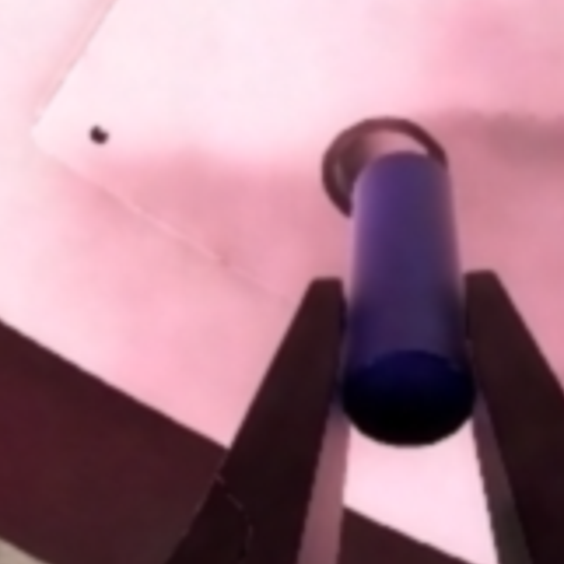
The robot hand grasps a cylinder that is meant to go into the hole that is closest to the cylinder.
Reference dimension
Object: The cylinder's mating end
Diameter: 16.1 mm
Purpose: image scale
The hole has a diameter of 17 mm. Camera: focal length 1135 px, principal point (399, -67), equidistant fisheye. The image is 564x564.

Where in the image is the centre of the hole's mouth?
(384, 174)

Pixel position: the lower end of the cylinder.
(404, 194)

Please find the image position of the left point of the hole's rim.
(335, 173)

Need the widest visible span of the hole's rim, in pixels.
99

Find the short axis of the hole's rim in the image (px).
85

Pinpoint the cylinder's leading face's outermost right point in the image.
(456, 194)

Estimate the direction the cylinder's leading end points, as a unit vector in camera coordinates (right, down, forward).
[0.00, -0.30, 0.95]

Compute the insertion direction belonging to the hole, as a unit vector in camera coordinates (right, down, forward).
[0.00, -0.32, 0.95]

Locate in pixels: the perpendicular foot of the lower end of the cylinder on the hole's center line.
(383, 227)

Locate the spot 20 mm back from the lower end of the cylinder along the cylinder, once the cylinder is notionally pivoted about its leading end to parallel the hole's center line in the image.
(405, 267)

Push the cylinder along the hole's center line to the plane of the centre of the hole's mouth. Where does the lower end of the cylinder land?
(404, 142)

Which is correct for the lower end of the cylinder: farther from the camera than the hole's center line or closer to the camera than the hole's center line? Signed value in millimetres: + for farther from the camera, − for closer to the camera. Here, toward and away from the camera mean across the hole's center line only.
-6

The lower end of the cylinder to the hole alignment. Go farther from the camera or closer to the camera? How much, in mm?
6 mm farther

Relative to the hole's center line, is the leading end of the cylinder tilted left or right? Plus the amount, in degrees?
0.2 degrees left
